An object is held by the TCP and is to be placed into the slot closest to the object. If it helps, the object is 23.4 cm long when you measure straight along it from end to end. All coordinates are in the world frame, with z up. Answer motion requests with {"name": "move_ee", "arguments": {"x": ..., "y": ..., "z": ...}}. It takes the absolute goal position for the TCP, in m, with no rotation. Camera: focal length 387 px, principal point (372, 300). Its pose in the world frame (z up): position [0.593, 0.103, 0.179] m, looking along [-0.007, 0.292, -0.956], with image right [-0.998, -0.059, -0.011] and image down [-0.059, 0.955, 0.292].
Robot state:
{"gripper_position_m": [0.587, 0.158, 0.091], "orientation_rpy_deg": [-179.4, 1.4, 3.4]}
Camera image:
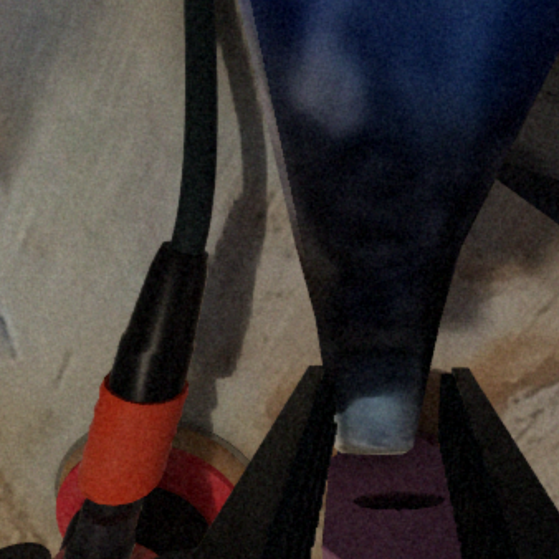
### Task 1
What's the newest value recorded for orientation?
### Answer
[-179.4, 1.4, 3.4]
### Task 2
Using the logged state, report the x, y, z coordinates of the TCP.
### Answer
[0.587, 0.158, 0.091]
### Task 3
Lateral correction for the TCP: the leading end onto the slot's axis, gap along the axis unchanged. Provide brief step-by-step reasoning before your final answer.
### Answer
Now at [0.587, 0.158, 0.091]
Move by [-0.010, 0.005, 0.011]
x: 0.587 - 0.010 = 0.577
y: 0.158 + 0.005 = 0.163
z: 0.091 + 0.011 = 0.102
Answer: {"name": "move_ee", "arguments": {"x": 0.577, "y": 0.163, "z": 0.102}}
